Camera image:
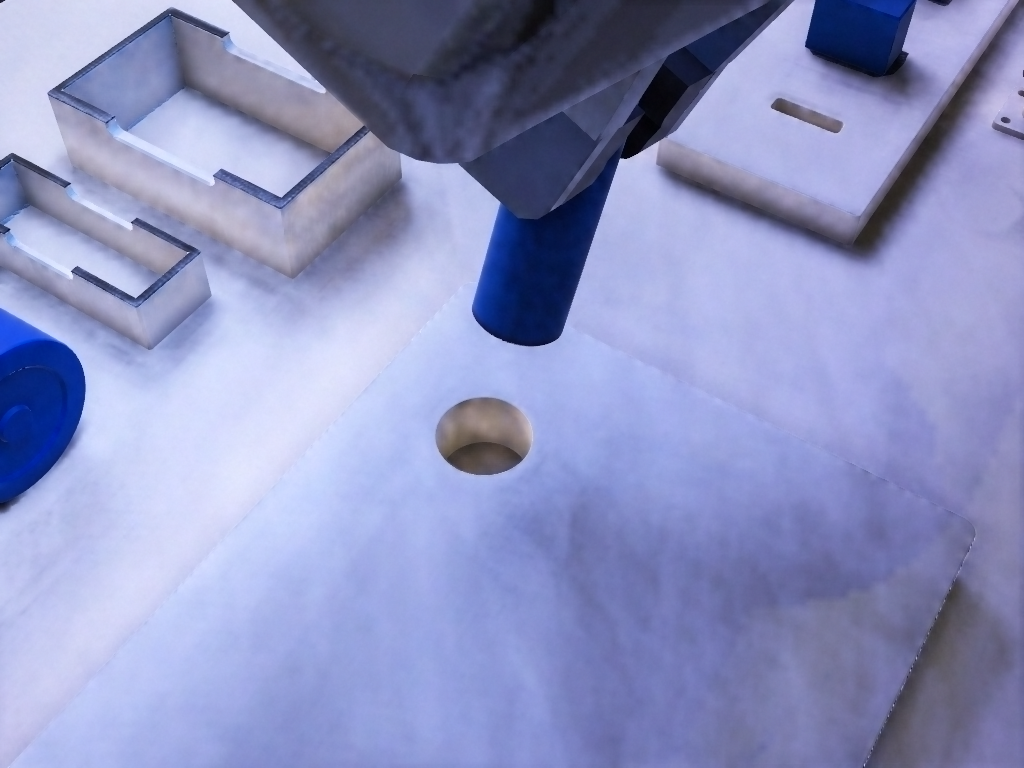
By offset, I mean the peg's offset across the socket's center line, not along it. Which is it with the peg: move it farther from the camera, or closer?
Move it closer to the camera, 5.6 mm.

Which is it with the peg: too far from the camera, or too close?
Too far from the camera, 5.6 mm.

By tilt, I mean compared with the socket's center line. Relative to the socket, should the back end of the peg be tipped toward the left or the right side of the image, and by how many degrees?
Toward the left side, 13 degrees

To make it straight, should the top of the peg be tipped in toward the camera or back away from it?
It should be tipped 13 degrees in toward the camera.

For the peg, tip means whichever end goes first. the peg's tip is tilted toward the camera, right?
yes

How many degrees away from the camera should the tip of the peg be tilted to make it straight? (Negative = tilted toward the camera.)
13°

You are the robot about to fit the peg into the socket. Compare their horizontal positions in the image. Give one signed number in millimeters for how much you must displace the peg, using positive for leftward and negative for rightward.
+5.5 mm

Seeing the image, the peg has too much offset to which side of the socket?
The right

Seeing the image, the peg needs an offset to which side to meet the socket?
The left
